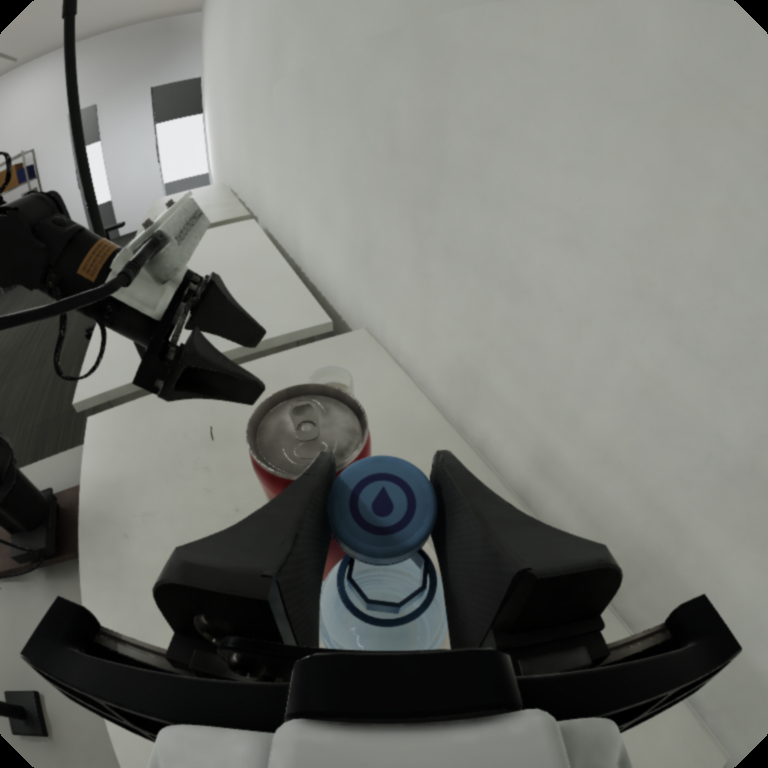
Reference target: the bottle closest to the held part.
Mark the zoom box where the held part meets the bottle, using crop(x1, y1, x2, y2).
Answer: crop(270, 370, 540, 640)
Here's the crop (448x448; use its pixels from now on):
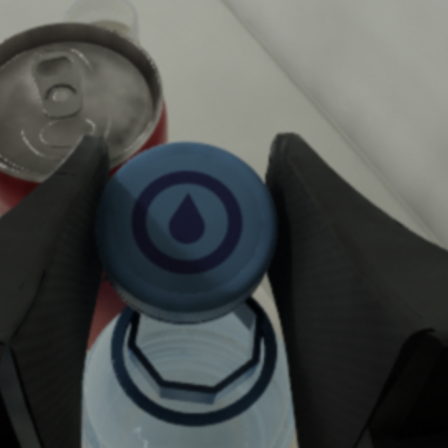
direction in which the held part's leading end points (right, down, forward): [-0.03, 0.60, 0.80]
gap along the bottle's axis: 0.006 m
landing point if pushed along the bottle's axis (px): (184, 257)
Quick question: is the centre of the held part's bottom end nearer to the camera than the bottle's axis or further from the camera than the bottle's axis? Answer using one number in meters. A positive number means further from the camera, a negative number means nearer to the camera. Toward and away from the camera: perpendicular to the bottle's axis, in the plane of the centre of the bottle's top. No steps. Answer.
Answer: 0.015
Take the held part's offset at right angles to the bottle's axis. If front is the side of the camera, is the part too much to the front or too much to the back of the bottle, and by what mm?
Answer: Too much to the back, 15 mm.
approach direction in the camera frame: [-0.03, 0.74, 0.67]
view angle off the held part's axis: 16°
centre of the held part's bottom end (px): (185, 242)
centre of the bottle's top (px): (196, 329)
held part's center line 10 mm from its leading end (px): (186, 227)
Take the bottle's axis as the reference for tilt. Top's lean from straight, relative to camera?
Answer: 11° toward the camera.
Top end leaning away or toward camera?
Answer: toward
